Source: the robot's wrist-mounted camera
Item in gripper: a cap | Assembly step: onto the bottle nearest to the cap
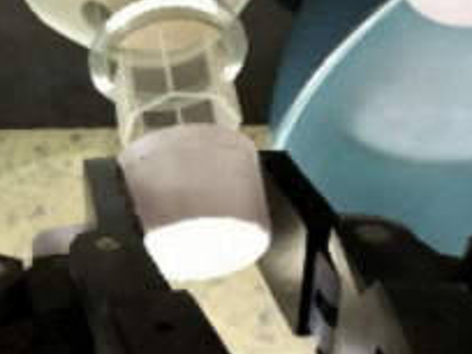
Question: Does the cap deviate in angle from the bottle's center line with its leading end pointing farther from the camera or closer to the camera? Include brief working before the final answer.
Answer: If it were straight, the cap would be seen about 54° from end-on
It's seen about 58° from end-on
Its tail end leans 58 - 54 = 4° farther from the camera, so its leading end points closer to the camera
Answer: Closer

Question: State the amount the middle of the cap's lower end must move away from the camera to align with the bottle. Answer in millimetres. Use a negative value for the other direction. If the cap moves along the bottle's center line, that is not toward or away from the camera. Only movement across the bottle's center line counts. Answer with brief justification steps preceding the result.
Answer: Leading end at [184, 164], bottle at [180, 131]
Gap along the axis ≈ 1.9 mm
Pushed straight on, it lands at [182, 157]
Its miss has a component of 26.2 px farther from the camera
Scale that way ≈ 3.02 px/mm
Offset = 26.2 / 3.02 = 8.7 mm
Answer: -8.7
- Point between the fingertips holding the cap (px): [180, 198]
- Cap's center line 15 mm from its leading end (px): [194, 229]
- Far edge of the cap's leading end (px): [190, 199]
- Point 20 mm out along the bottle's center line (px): [195, 216]
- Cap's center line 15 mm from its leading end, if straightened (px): [194, 226]
